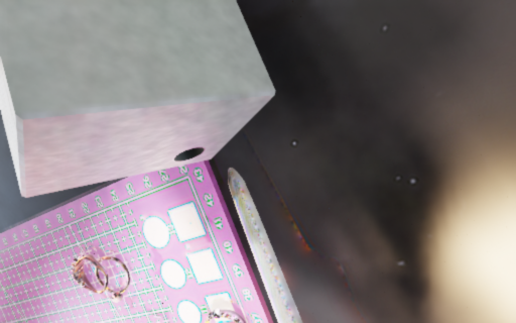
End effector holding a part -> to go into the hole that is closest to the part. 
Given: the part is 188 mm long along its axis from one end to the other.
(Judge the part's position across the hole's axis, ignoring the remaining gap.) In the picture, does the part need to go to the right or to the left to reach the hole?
It needs to go to the left.

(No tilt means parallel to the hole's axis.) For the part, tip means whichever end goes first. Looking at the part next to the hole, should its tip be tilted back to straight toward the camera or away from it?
Its tip should be tilted back toward the camera.

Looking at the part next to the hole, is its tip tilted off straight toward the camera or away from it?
Its tip is tilted off away from the camera.

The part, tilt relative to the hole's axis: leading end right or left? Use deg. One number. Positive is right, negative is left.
1
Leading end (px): [230, 167]
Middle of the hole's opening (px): [189, 154]
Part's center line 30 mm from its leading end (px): [278, 297]
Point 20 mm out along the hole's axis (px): [218, 235]
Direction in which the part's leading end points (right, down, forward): [-0.35, -0.85, 0.39]
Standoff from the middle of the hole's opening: 6.7 mm
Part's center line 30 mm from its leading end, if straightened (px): [279, 295]
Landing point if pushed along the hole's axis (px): [220, 142]
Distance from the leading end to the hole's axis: 7.9 mm
